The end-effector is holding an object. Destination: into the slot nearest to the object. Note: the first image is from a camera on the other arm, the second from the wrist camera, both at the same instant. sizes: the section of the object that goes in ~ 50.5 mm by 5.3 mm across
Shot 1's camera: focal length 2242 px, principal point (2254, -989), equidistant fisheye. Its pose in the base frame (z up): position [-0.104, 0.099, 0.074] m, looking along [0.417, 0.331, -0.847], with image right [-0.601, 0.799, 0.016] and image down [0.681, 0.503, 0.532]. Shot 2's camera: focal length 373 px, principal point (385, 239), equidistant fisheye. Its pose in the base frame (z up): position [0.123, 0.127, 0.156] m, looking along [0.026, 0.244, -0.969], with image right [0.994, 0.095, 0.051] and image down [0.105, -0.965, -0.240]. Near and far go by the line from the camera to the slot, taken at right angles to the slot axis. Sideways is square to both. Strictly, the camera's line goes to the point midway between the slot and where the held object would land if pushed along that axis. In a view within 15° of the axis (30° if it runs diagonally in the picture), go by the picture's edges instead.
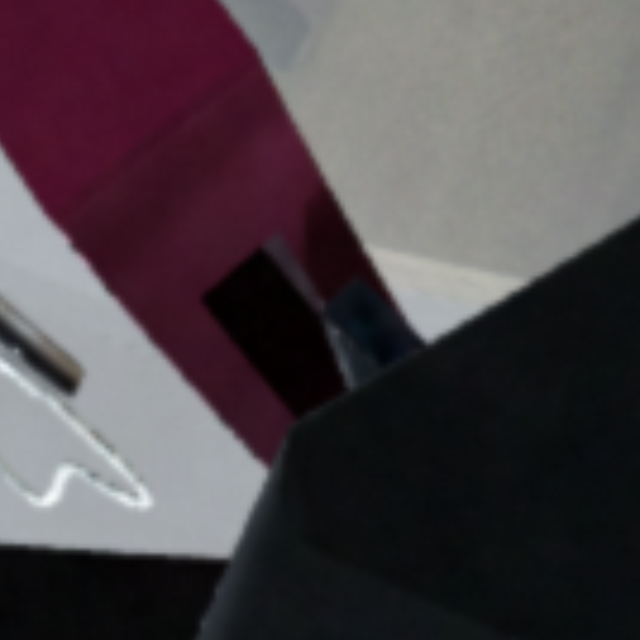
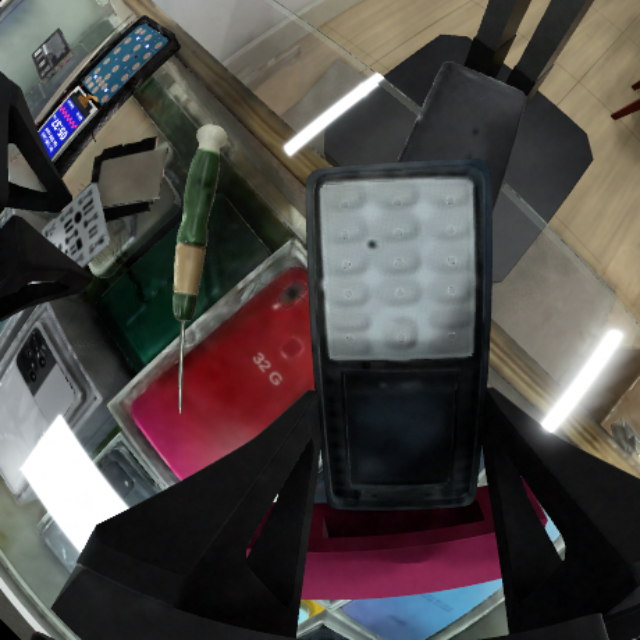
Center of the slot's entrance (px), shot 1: (308, 361)
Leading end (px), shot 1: (365, 377)
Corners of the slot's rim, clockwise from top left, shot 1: (198, 298), (278, 231), (399, 410), (337, 467)
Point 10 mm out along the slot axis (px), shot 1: (374, 439)
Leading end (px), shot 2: (400, 506)
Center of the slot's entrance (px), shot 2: (403, 522)
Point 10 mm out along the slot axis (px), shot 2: (402, 505)
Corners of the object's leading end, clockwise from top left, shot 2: (332, 500), (468, 497), (470, 507), (330, 509)
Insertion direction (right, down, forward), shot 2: [0.05, 0.99, 0.16]
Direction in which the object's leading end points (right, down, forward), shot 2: [0.03, 1.00, 0.06]
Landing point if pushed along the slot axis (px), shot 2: (401, 514)
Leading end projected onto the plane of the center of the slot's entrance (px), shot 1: (332, 338)
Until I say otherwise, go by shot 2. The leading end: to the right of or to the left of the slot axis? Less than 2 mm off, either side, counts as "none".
none
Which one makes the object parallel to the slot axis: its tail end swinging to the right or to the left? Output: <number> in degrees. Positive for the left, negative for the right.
1
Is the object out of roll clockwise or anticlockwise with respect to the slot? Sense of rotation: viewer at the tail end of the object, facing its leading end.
Clockwise
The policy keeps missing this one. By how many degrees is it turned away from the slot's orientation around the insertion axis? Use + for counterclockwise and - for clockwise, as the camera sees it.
-6°
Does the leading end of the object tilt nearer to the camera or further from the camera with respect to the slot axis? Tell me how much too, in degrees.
6° nearer
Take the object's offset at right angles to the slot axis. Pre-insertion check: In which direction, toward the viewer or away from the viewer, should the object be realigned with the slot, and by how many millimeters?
Toward the viewer, 3.6 mm
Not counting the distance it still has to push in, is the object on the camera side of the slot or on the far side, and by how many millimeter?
On the far side, 3.6 mm.
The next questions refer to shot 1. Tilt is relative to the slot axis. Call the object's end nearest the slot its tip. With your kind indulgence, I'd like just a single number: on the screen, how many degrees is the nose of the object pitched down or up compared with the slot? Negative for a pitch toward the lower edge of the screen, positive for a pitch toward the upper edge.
-5°
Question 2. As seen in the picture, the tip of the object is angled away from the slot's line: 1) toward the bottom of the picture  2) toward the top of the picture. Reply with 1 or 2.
1
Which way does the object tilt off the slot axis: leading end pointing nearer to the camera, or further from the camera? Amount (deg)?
2° nearer
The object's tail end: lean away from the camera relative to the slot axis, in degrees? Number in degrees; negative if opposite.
2
